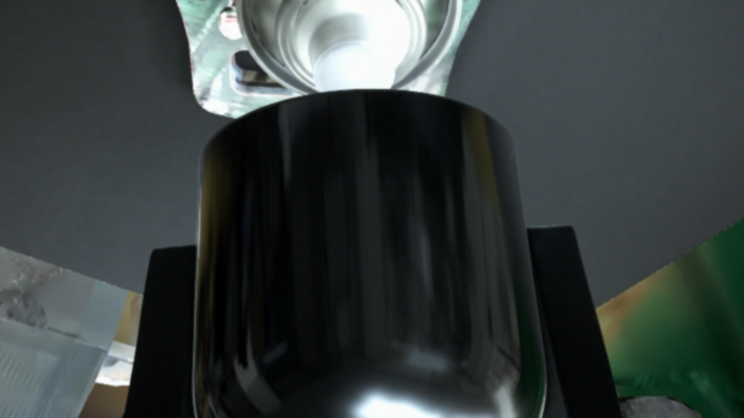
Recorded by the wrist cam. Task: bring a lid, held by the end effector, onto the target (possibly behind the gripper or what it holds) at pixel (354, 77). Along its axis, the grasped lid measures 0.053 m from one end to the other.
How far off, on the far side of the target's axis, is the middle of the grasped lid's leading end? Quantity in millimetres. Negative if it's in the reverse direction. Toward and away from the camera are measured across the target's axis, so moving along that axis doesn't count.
-0.5

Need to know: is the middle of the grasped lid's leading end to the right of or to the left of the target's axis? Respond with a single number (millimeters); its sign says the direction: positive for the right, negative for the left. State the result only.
-0.5

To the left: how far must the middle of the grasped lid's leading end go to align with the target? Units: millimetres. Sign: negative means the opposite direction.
-0.5

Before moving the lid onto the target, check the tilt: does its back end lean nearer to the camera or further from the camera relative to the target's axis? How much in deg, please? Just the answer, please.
Further, 21°

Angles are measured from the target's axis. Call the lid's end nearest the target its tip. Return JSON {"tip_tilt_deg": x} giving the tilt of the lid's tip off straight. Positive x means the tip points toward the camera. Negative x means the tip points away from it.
{"tip_tilt_deg": 21}

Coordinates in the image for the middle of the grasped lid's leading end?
(357, 171)

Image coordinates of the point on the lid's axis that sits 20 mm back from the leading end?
(363, 285)

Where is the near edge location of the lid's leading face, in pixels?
(350, 88)

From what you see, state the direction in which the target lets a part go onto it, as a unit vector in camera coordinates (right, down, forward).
[-0.04, -0.71, 0.70]

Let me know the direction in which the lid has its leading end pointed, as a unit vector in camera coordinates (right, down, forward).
[-0.05, -0.92, 0.40]

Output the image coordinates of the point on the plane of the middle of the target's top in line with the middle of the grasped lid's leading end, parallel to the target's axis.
(351, 75)
